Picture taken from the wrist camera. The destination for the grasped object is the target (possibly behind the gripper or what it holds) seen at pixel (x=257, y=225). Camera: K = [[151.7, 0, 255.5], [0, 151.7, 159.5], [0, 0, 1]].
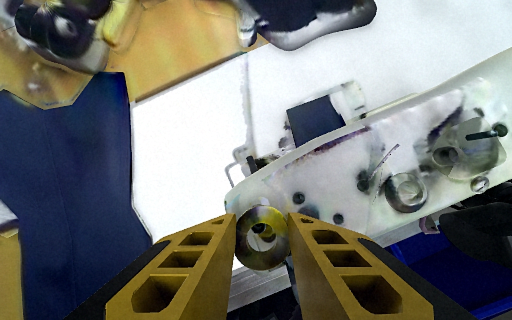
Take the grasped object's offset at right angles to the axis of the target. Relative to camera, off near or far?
Far
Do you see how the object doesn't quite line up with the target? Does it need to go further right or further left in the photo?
It needs to go further left.
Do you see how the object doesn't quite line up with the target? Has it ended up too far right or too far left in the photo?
It's ended up too far right.
